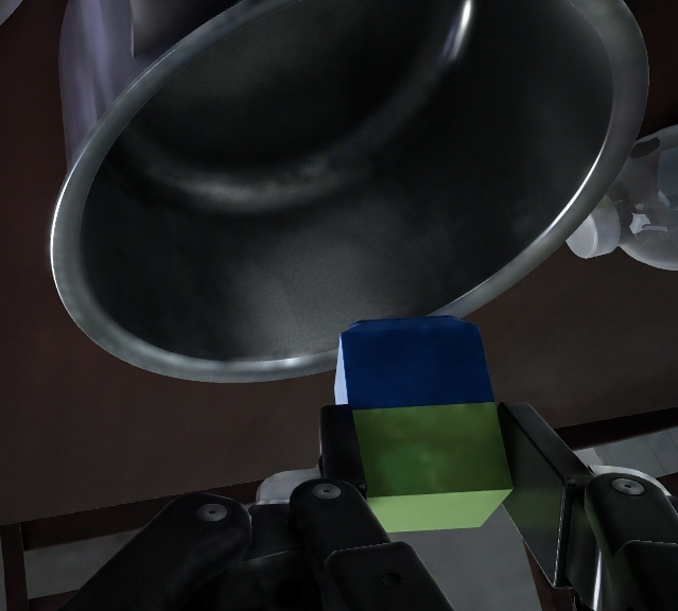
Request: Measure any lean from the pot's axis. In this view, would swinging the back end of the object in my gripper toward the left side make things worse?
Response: Yes
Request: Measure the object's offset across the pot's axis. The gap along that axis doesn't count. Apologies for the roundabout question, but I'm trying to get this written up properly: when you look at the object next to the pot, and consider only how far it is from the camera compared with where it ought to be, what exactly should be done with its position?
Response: Move it closer to the camera
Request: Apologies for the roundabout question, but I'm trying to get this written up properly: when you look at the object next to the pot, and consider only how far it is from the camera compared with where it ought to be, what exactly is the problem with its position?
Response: It's too far from the camera
